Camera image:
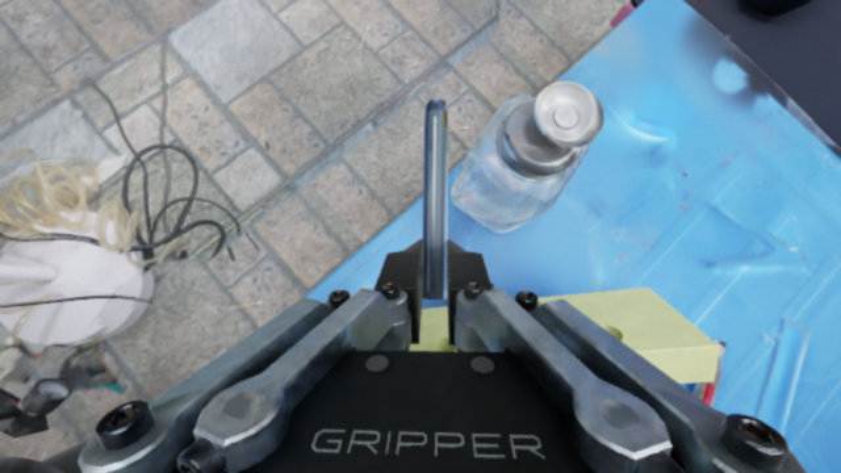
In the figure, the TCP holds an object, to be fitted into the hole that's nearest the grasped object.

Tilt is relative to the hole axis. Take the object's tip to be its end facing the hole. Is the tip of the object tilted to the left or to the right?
The tip is tilted to the left.
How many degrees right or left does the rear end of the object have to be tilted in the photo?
10° left.
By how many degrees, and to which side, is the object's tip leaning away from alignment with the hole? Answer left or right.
10 degrees, left
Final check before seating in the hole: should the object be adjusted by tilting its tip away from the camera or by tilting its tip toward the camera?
It should be adjusted by tilting its tip 22° away from the camera.
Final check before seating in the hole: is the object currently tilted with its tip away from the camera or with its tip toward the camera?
It is tilted with its tip 22° toward the camera.
